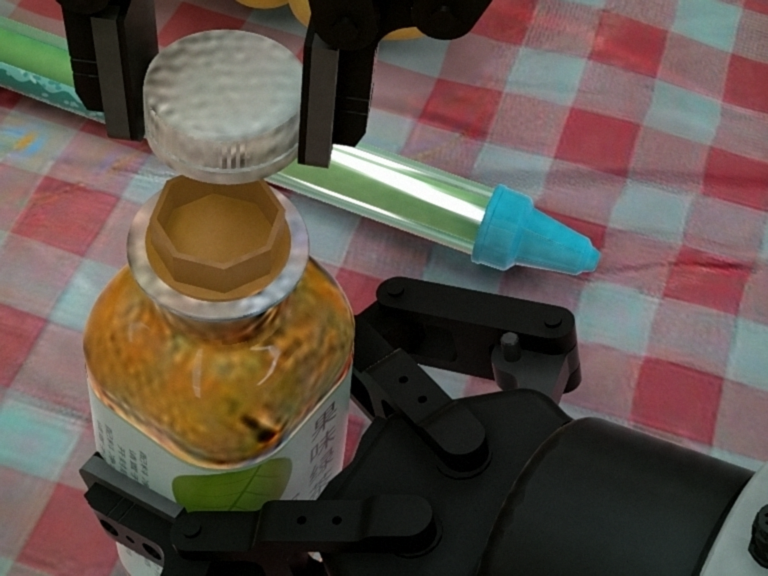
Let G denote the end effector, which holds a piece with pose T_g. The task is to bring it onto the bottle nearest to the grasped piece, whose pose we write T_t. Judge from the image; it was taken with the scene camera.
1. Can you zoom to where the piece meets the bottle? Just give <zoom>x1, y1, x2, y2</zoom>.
<zoom>30, 0, 370, 340</zoom>
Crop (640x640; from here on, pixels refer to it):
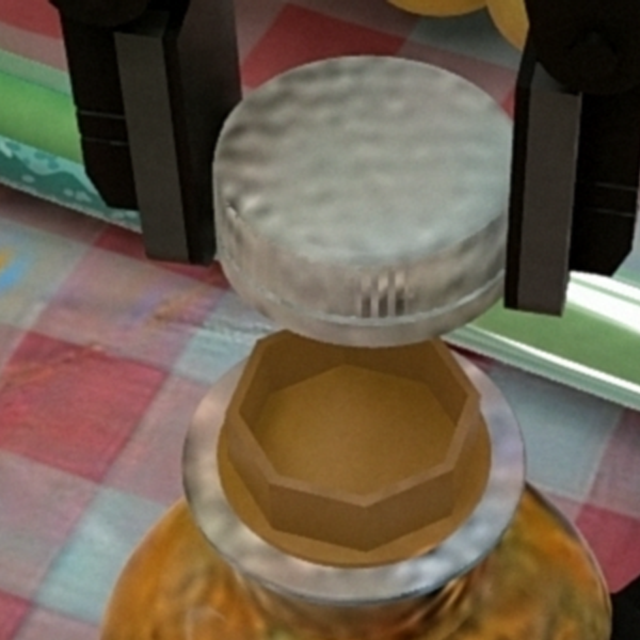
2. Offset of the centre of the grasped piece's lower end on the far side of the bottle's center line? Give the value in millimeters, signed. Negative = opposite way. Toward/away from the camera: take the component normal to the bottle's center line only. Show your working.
Bottom at [371, 238], bottle at [353, 403]
Gap along the axis ≈ 17.2 mm
Pushed straight on, it lands at [373, 332]
Its miss has a component of 70.0 px away from the camera
Scale that way ≈ 6.47 px/mm
Offset = 70.0 / 6.47 = 10.8 mm
So: 10.8
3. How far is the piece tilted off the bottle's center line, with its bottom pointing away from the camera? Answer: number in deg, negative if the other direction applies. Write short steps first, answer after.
If it were straight, the piece would be seen about 42° from end-on
It's seen about 46° from end-on
Its rear end leans 46 - 42 = 4° away from the camera, so its bottom points toward the camera
So: -4
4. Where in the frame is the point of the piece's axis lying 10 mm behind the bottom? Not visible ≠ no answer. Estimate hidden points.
[371, 174]
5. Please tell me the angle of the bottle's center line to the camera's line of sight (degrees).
38
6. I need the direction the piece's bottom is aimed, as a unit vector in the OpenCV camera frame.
[-0.08, 0.64, 0.76]
